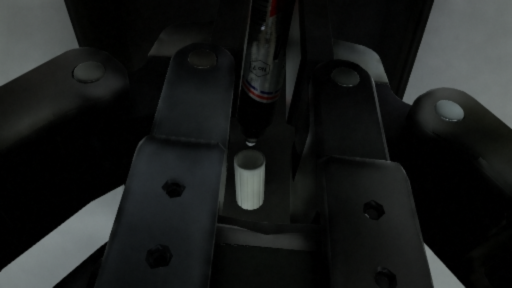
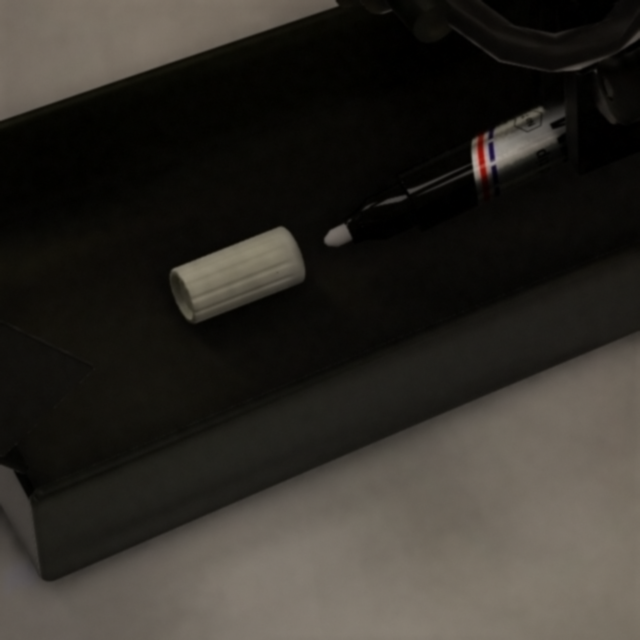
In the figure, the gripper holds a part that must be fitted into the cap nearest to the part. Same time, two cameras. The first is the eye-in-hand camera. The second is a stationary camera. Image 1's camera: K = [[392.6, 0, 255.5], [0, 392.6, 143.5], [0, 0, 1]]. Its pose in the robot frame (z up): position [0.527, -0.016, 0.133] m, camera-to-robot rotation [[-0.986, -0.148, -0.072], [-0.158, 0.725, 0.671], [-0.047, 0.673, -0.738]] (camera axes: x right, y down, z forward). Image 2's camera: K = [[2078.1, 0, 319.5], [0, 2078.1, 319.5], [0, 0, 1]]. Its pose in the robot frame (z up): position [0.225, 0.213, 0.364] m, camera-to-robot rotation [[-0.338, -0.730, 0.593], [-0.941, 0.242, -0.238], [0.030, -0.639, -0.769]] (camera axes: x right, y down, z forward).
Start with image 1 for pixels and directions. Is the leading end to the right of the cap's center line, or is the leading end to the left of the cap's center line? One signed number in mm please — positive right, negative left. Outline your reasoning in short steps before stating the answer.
Leading end at [250, 144], cap at [249, 158]
Gap along the axis ≈ 8.2 mm
Pushed straight in, it lands at [250, 158]
Its miss has a component of 0.9 px right
Scale that way ≈ 2.3 px/mm
Offset = 0.9 / 2.3 = 0.4 mm
Final answer: +0.4
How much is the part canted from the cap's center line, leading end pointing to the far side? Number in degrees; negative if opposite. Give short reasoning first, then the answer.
If it were straight, the part would be seen about 48° from end-on
It's seen about 33° from end-on
Its rear end leans 48 - 33 = 15° to the near side, so its leading end points to the far side
Final answer: +15
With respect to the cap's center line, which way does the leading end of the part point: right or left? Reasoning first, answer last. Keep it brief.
Leading end at [250, 144]
50 mm back along its center line: [263, 59]
If it were straight, that would be at [249, 34]
The difference has a component of 13.1 px right
At about 3.08 px/mm, that's 13.1 / 3.08 = 4.3 mm
Its rear end leans asin(4.3 / 50) = 5° that way, so its leading end points left
Final answer: left
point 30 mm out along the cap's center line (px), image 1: [248, 102]
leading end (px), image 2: [324, 243]
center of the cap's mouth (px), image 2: [291, 254]
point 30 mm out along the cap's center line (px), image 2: [405, 209]
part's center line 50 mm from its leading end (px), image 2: [520, 149]
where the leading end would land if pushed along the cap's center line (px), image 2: [292, 255]
